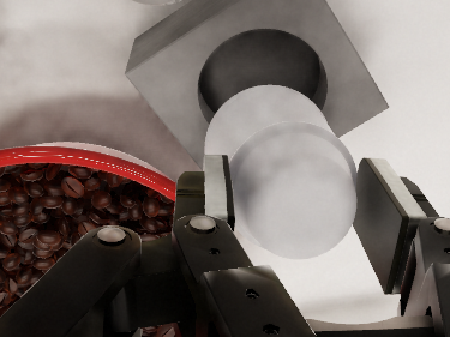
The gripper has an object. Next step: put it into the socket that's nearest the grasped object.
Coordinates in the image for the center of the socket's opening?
(263, 90)
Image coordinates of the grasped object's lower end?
(268, 147)
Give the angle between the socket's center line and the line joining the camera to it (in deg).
24.8 degrees
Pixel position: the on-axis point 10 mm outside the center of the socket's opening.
(265, 102)
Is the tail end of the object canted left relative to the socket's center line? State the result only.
No
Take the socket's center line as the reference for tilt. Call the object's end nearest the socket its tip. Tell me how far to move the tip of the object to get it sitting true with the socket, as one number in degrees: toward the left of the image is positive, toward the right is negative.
-5.2°
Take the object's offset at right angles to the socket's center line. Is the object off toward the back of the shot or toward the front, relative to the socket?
Toward the back
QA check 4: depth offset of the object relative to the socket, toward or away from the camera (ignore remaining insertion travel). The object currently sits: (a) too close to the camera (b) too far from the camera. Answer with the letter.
b
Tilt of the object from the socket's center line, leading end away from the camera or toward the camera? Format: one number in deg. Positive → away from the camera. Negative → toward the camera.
15.2
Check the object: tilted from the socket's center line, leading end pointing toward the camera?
No
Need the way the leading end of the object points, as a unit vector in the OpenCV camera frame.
[-0.01, -0.17, 0.99]
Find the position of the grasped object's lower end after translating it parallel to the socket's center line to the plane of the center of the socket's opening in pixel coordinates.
(264, 130)
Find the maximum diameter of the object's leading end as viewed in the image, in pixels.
127 px
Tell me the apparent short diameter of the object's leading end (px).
121 px
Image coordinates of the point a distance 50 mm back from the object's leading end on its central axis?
(292, 188)
